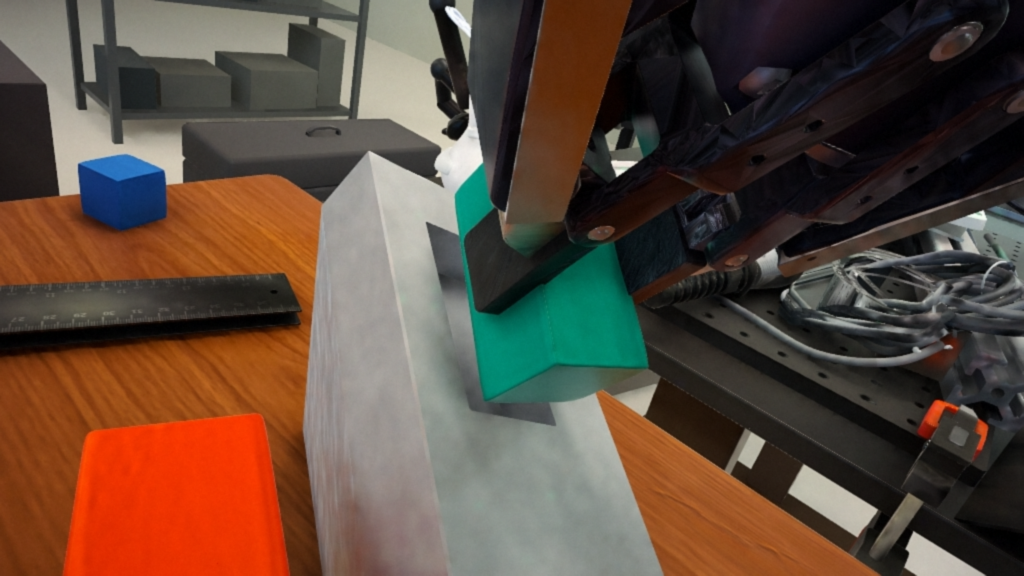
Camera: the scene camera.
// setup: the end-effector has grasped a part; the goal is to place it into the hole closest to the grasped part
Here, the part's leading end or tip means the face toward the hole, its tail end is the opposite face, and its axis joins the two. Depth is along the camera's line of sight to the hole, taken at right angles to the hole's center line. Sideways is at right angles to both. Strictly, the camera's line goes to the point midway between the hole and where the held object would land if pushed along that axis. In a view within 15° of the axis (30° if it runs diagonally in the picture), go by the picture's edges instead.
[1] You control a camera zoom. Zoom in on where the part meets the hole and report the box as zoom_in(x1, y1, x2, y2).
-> zoom_in(320, 110, 660, 450)
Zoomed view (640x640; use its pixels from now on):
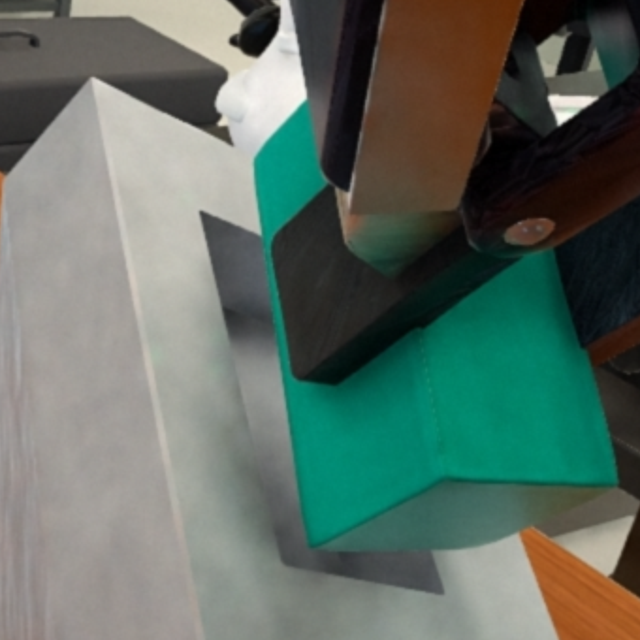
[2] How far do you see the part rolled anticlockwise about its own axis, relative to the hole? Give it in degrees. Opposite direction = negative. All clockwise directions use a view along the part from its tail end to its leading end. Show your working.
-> Across its leading end, its midline runs from (328,172) to (396,552)
Matched to the hole, that would run from (339,175) to (383,551)
So it's rolled about 4° anticlockwise
Final answer: 4
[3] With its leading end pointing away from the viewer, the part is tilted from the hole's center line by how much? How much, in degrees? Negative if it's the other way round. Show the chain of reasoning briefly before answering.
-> If it were straight, the part would be seen about 61° from end-on
It's seen about 43° from end-on
Its tail end leans 61 - 43 = 18° toward the viewer, so its leading end points away from the viewer
Final answer: 18
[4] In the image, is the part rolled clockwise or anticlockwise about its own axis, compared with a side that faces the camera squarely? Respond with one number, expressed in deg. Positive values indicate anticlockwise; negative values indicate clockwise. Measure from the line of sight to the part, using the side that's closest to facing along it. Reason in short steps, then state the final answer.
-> Across its leading end, its midline runs from (328,172) to (396,552)
Square to the camera, that would run from (236,182) to (482,517)
So it's rolled about 34° clockwise
Final answer: -34
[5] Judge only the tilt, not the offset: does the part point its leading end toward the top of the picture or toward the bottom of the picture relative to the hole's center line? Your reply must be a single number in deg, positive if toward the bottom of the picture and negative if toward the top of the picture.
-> -2
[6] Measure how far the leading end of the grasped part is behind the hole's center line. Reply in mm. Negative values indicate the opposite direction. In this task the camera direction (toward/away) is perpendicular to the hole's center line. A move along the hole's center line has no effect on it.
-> -2.9
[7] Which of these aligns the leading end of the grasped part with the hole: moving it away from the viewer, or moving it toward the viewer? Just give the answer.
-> away
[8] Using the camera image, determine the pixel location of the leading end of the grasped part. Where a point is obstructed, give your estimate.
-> (359,349)
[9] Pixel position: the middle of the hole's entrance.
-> (315,393)
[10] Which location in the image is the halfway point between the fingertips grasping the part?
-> (400,328)
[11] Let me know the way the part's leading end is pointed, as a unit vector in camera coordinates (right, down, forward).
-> [-0.55, 0.41, 0.72]
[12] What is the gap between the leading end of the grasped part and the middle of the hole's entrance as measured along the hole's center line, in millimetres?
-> 12.2 mm
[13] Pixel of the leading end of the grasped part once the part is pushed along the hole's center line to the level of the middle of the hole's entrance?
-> (303,395)
